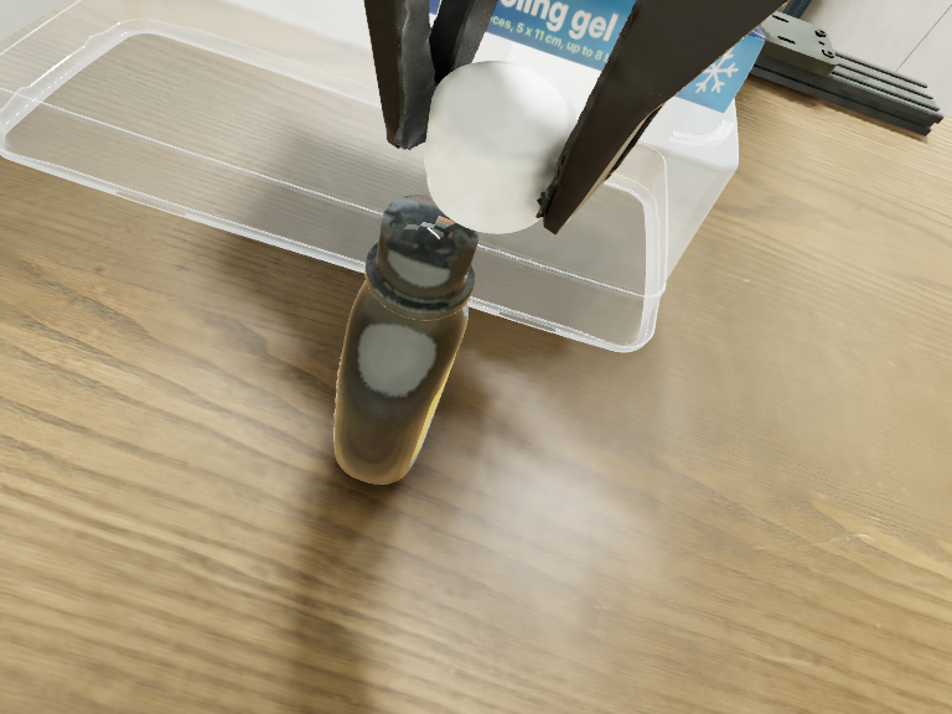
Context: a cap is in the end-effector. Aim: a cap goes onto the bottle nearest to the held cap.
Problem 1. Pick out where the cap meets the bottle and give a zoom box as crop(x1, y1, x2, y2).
crop(340, 20, 640, 320)
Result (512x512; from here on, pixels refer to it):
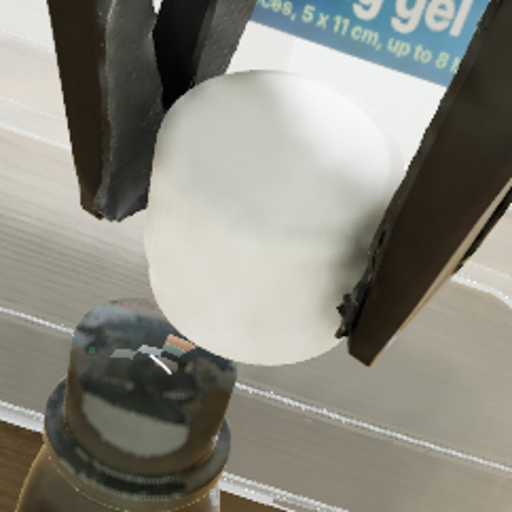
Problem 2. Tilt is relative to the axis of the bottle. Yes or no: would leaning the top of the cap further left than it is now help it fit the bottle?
no
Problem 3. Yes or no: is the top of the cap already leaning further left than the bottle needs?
yes
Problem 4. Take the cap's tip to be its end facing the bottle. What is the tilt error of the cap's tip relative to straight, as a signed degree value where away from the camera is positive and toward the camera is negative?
+9°
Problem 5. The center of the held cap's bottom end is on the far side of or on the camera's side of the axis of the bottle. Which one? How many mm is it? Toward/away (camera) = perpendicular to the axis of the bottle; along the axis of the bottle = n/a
Far side, 2 mm
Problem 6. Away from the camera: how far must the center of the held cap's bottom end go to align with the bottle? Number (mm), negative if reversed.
-2
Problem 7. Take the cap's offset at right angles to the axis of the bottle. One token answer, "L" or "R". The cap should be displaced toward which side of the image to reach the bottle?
L
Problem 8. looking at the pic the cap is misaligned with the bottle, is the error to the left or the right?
to the right
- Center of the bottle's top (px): (156, 354)
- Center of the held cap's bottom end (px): (257, 280)
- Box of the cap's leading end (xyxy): [149, 201, 364, 366]
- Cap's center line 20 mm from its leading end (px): (282, 156)
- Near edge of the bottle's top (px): (138, 412)
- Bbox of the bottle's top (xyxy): [72, 297, 237, 415]
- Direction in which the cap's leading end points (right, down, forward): [-0.12, 0.45, 0.88]
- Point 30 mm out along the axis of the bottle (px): (198, 169)
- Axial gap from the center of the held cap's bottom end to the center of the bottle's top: 16 mm
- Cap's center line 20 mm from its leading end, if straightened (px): (300, 144)
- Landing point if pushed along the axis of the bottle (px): (230, 366)
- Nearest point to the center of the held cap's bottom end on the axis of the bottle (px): (176, 265)
